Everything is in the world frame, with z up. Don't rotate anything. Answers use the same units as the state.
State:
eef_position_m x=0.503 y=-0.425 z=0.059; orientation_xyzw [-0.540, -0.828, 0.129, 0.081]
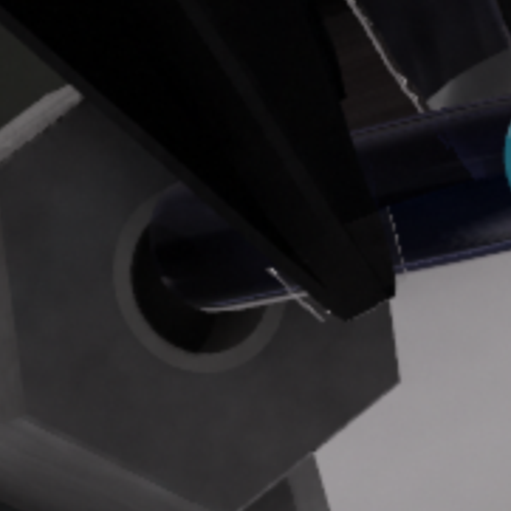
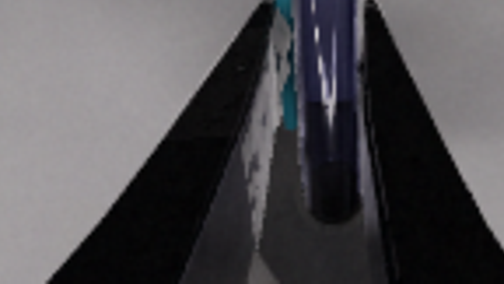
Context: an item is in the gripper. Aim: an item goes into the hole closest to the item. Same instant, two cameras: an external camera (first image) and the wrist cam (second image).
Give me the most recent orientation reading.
[-0.540, -0.828, 0.129, 0.081]
